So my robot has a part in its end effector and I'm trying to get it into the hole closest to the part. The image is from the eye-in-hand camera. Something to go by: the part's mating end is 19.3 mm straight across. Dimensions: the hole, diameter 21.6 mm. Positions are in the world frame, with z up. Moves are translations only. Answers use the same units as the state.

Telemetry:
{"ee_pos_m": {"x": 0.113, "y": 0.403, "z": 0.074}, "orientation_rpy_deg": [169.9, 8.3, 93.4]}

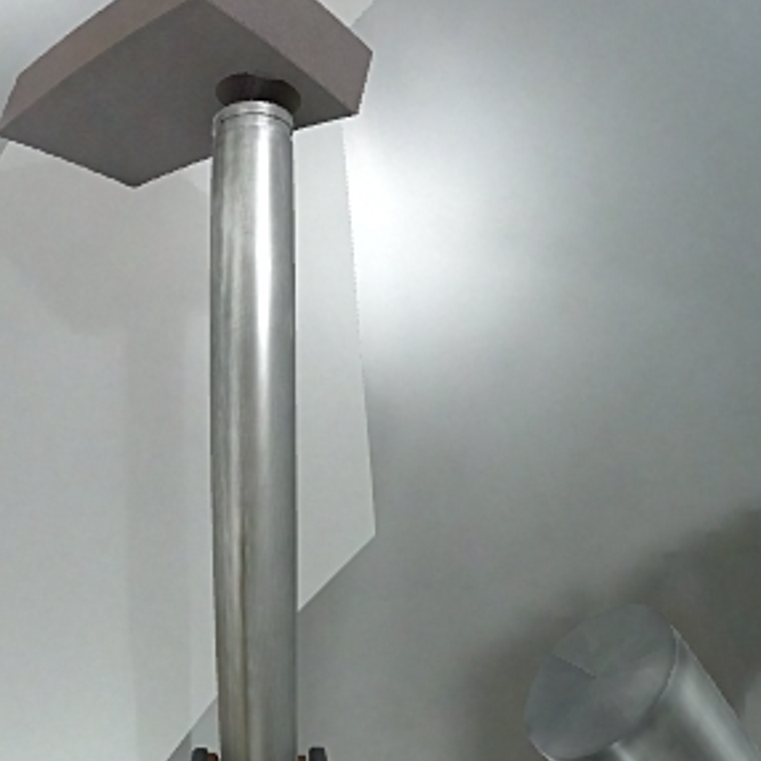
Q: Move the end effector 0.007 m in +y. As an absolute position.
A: {"x": 0.113, "y": 0.410, "z": 0.074}

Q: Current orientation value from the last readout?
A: [169.9, 8.3, 93.4]
